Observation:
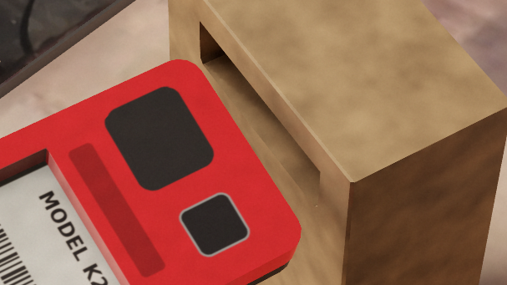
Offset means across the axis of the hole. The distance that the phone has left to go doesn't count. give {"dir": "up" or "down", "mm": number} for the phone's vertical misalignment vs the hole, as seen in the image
{"dir": "down", "mm": 7.0}
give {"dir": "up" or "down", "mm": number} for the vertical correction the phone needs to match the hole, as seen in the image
{"dir": "up", "mm": 7.0}
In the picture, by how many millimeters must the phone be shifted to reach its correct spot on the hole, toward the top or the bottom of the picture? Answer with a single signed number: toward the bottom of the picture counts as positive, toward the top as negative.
-7.0 mm
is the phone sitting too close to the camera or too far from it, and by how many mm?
too close to the camera, 12.6 mm
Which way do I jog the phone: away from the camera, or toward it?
away
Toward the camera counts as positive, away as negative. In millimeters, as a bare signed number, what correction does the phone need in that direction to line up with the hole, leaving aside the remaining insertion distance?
-12.6
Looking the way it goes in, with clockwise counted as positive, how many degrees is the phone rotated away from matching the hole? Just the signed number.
+13.7
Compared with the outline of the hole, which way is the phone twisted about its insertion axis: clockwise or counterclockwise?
It's twisted clockwise.
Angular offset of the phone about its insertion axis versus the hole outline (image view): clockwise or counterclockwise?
clockwise
